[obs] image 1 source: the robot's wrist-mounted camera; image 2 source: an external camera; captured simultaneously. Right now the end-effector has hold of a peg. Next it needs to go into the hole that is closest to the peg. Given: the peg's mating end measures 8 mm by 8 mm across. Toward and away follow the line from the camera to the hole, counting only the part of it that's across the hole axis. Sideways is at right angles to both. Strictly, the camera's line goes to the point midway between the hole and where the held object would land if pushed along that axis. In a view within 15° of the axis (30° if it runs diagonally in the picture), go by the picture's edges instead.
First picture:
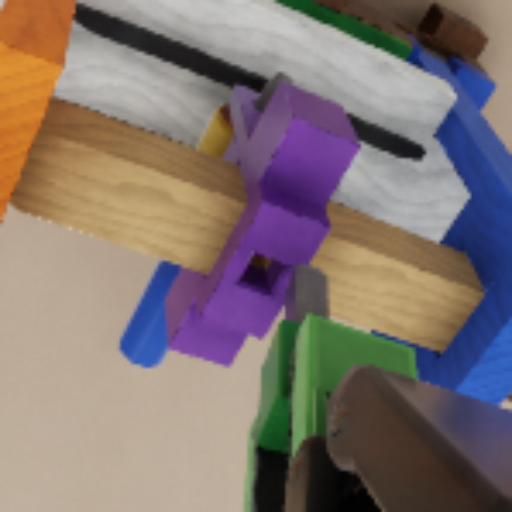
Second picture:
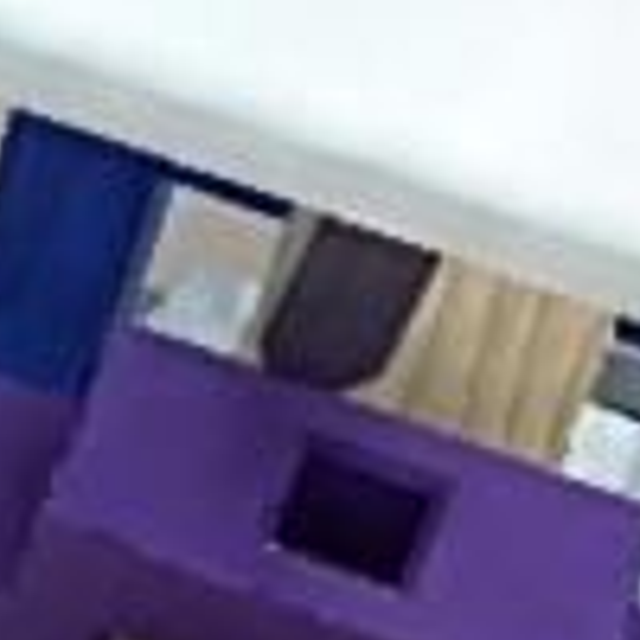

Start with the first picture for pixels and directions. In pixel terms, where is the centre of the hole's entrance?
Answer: (263, 274)
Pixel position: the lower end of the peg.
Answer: (306, 273)
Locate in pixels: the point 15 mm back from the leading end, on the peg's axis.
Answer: (306, 312)
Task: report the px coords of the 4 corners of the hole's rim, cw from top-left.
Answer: (254, 253), (289, 265), (271, 295), (237, 283)
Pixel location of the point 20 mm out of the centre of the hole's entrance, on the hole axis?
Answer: (274, 326)
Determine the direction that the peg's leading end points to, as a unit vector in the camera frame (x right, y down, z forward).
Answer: [0.01, -0.61, 0.80]
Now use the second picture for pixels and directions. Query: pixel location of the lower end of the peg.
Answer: (307, 353)
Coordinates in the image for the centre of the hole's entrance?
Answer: (353, 510)
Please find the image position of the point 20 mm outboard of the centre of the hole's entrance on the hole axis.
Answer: (432, 297)
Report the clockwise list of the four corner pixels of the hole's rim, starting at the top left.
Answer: (303, 433), (445, 484), (404, 588), (260, 537)
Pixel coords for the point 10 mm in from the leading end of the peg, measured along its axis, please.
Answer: (350, 268)
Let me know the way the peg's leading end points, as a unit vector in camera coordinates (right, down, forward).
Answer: [-0.08, 0.43, 0.90]
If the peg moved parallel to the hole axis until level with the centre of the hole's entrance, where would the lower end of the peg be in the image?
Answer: (294, 391)
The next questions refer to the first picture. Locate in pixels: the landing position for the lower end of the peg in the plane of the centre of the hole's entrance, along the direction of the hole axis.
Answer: (304, 264)
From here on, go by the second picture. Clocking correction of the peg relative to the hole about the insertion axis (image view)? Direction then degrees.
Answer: CW 11 deg
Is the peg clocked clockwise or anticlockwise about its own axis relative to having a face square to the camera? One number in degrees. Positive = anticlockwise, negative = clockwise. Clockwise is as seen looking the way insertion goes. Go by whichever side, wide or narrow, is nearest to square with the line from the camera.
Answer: 14
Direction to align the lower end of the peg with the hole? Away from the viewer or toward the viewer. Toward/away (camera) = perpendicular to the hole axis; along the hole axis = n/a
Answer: Toward
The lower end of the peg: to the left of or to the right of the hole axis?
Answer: Left
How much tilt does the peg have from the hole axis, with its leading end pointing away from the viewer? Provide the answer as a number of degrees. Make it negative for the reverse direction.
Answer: 8
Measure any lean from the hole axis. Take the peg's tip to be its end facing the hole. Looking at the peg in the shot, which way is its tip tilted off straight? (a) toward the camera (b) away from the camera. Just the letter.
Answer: b
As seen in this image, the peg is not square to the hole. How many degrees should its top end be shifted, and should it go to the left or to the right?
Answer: 4 degrees, to the left
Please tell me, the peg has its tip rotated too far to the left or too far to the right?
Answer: Too far to the left.
